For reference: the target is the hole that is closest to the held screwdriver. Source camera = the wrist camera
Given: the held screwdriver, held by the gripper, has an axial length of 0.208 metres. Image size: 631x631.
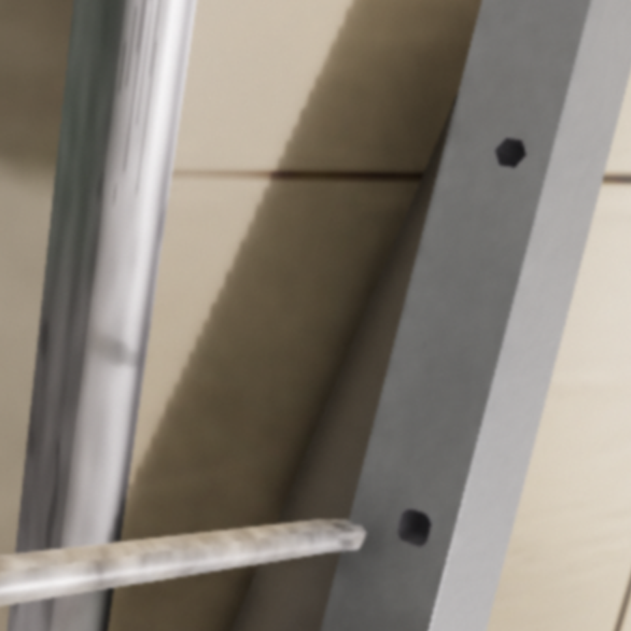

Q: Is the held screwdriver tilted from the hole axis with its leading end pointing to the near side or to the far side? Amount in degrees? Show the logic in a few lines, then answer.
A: Leading end at (363, 533)
50 mm back along its center line: (214, 553)
If it were straight, that would be at (209, 548)
The difference has a component of 3.6 px to the near side
At about 5.61 px/mm, that's 3.6 / 5.61 = 0.6 mm
Its tail end leans asin(0.6 / 50) = 1° that way, so its leading end points to the far side
So: far side, 1°
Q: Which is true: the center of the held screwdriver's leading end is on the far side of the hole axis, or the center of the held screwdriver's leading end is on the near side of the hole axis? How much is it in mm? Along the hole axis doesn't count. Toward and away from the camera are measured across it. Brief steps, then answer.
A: Leading end at (363, 533), hole at (414, 527)
Gap along the axis ≈ 11.8 mm
Pushed straight in, it lands at (391, 530)
Its miss has a component of 22.6 px to the far side
Scale that way ≈ 4.98 px/mm
Offset = 22.6 / 4.98 = 4.5 mm
So: far side, 4.5 mm
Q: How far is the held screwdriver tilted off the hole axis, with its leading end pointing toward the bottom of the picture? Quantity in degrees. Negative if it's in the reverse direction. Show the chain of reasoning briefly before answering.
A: Leading end at (363, 533)
50 mm back along its center line: (214, 553)
If it were straight, that would be at (209, 548)
The difference has a component of 4.5 px toward the bottom of the picture
At about 6.96 px/mm, that's 4.5 / 6.96 = 0.6 mm
Its tail end leans asin(0.6 / 50) = 1° that way, so its leading end points toward the top of the picture
So: -1
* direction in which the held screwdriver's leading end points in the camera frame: [0.62, 0.14, 0.77]
